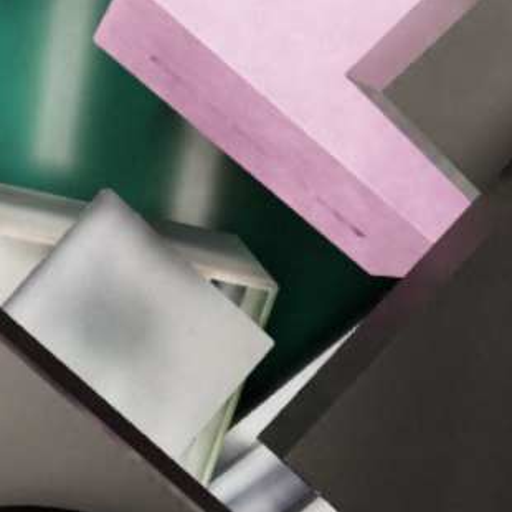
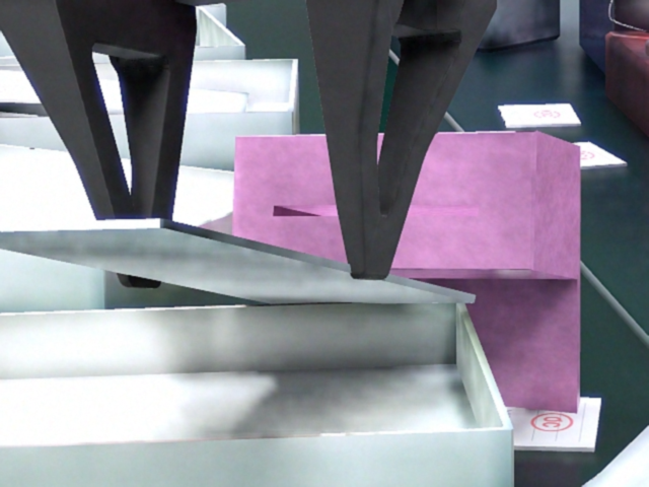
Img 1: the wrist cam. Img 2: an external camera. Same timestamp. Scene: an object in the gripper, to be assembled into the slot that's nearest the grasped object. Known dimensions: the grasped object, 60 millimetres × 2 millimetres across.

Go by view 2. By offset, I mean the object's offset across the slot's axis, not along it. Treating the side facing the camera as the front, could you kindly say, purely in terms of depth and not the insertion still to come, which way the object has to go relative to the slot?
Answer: Toward the back

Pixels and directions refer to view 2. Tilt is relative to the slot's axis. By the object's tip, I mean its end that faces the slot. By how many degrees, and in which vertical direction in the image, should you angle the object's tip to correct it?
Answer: 2° up

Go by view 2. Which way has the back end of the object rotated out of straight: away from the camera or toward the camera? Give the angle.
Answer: Away from the camera, 5°

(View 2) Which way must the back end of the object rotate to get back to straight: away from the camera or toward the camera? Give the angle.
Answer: Toward the camera, 5°

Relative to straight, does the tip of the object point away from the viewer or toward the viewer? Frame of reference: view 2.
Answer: toward

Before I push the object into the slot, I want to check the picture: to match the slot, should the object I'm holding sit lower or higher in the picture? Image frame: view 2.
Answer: higher
